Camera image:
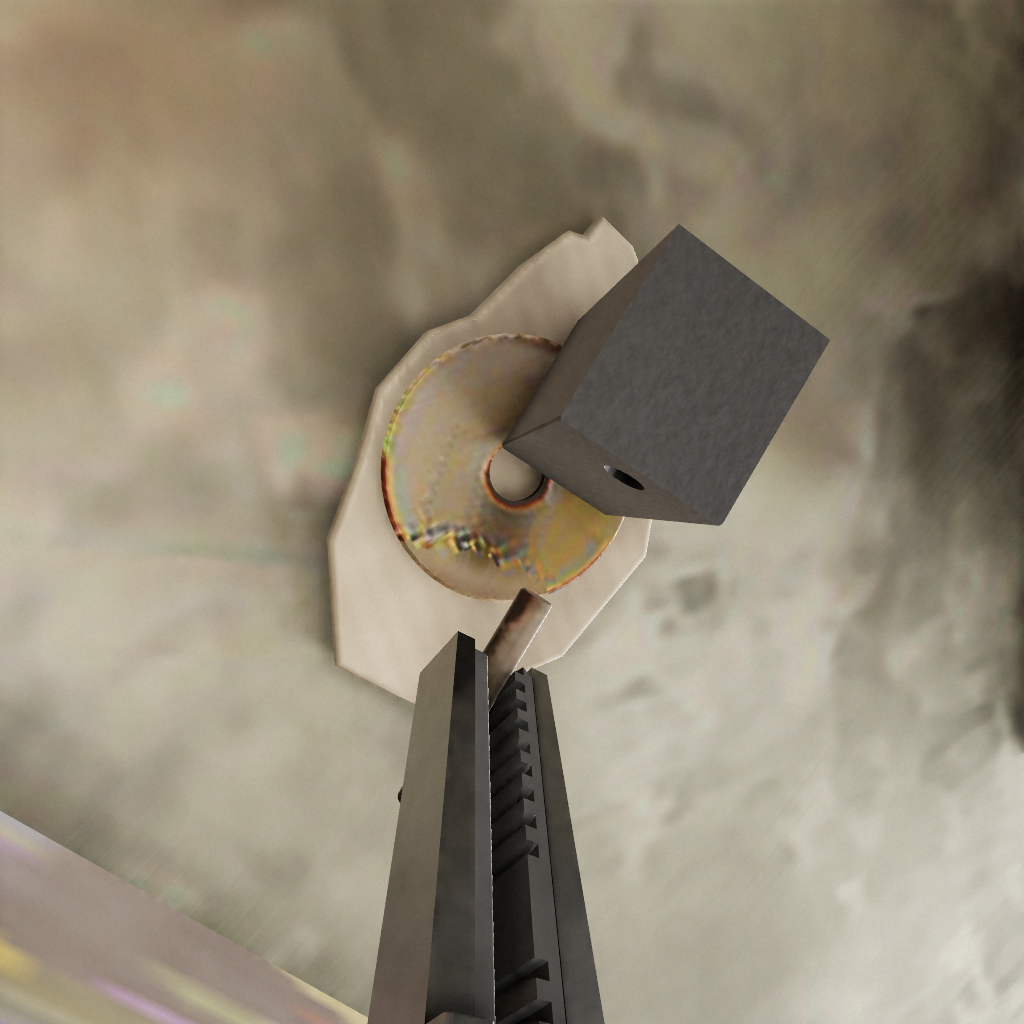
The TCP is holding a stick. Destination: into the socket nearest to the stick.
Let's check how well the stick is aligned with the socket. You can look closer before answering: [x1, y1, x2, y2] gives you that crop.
[430, 380, 750, 700]
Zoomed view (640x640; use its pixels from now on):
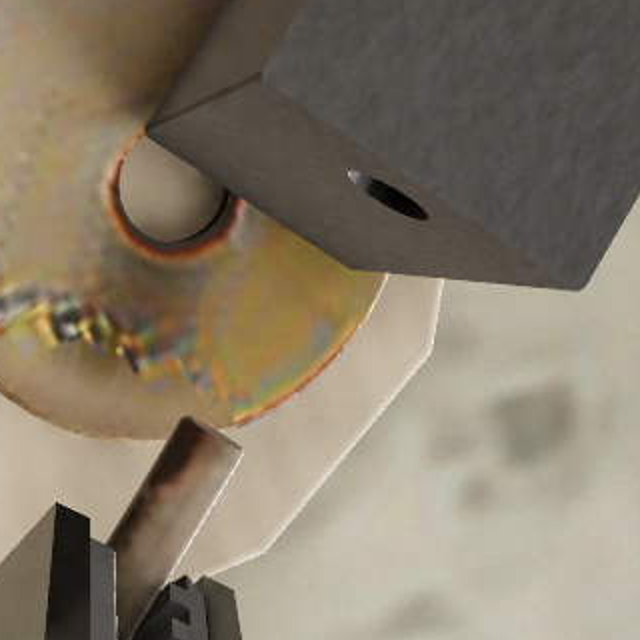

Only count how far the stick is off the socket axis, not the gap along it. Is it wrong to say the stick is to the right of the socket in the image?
Yes

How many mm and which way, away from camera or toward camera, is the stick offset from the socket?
5 mm toward the camera.

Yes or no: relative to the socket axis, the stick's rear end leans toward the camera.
no

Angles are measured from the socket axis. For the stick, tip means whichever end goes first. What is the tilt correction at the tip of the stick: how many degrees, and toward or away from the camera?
5° away from the camera
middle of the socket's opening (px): (388, 196)
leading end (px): (214, 432)
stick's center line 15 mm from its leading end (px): (127, 577)
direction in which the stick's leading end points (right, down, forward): [0.51, -0.86, -0.01]
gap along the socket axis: 27 mm
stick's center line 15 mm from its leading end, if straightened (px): (125, 579)
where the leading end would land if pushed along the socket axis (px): (371, 172)
